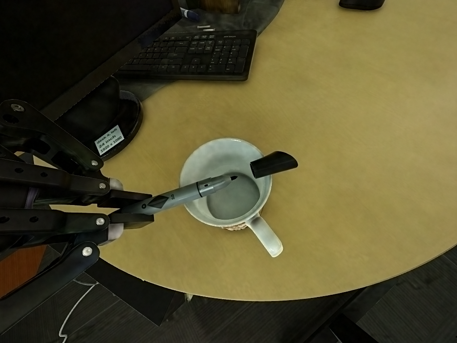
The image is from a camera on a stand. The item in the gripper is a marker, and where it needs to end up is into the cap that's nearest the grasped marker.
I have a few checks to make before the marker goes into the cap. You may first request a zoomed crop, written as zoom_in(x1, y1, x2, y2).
zoom_in(190, 150, 290, 250)
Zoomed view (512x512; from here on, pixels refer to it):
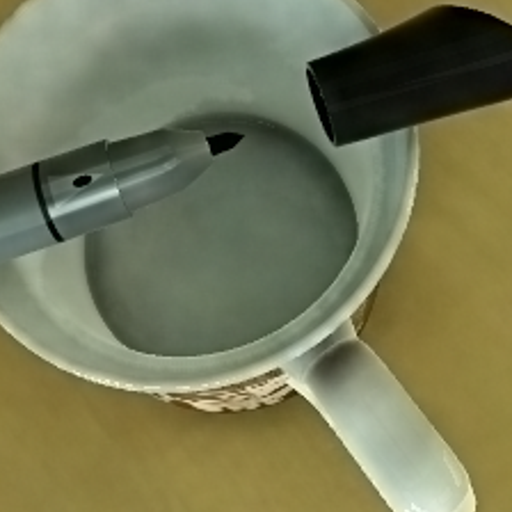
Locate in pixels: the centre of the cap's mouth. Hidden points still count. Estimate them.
(320, 105)
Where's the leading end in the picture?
(245, 134)
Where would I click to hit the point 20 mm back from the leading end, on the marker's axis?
(140, 170)
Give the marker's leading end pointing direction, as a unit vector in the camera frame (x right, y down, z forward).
[0.95, -0.32, 0.00]
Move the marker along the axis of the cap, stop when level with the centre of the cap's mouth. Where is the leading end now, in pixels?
(321, 110)
